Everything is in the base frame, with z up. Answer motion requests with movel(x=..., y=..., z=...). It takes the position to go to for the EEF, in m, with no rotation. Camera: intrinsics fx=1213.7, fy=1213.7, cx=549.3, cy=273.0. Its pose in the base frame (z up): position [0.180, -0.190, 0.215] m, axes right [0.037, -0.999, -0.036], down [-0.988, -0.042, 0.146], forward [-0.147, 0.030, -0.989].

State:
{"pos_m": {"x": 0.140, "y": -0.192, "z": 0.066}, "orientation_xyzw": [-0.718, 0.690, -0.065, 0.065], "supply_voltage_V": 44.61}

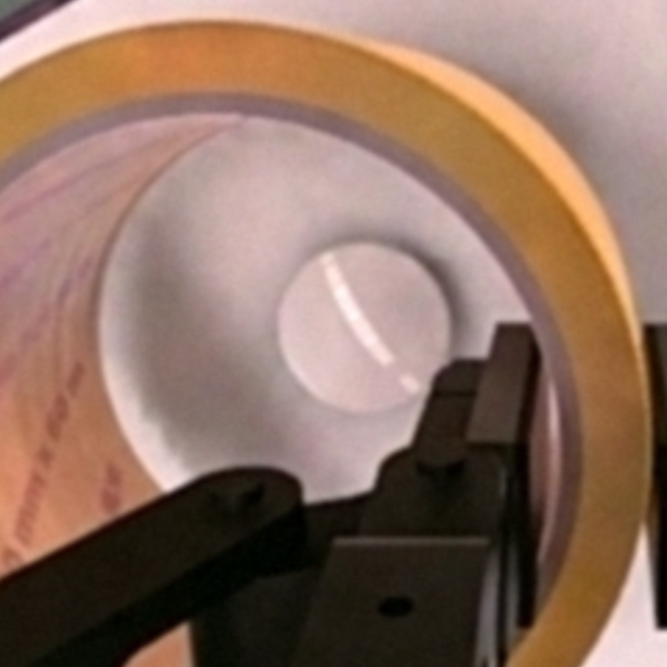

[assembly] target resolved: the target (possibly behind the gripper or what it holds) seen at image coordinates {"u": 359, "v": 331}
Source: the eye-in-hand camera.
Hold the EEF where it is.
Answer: movel(x=0.140, y=-0.192, z=0.066)
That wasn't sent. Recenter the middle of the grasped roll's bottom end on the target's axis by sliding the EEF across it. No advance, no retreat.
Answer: movel(x=0.140, y=-0.194, z=0.066)
